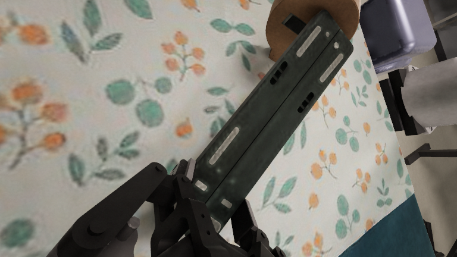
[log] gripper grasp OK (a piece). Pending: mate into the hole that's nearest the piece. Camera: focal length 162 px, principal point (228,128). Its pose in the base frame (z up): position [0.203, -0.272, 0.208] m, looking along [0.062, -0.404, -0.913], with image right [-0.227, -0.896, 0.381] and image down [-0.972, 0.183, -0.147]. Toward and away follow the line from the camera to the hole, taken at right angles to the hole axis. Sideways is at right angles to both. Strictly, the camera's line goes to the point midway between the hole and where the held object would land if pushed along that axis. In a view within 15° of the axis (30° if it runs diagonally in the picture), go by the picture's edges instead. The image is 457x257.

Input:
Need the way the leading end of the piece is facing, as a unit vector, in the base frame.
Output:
[0.62, -0.75, 0.23]
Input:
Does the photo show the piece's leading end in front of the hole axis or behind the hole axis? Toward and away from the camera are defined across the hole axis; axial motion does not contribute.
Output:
in front
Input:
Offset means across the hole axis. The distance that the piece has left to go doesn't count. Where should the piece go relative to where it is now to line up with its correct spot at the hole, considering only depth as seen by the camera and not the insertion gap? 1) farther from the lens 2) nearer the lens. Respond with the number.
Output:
1
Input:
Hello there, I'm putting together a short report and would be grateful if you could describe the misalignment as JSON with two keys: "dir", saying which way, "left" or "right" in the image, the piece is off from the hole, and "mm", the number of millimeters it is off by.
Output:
{"dir": "right", "mm": 31}
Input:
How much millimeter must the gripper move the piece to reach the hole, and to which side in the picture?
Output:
31 mm to the left
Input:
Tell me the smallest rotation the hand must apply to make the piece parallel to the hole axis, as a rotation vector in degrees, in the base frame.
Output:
[7, 11, 19]
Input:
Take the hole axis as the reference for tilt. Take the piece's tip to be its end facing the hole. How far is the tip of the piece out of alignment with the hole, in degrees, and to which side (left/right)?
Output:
23 degrees, right
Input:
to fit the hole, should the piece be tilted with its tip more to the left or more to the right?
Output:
left
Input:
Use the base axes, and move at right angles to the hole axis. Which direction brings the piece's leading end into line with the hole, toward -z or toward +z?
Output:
-z
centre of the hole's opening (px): (306,33)
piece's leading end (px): (335,31)
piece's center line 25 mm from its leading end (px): (323,46)
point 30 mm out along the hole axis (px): (303,51)
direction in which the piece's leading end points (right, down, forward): [0.62, -0.77, 0.14]
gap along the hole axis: 11 mm
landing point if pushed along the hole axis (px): (336,24)
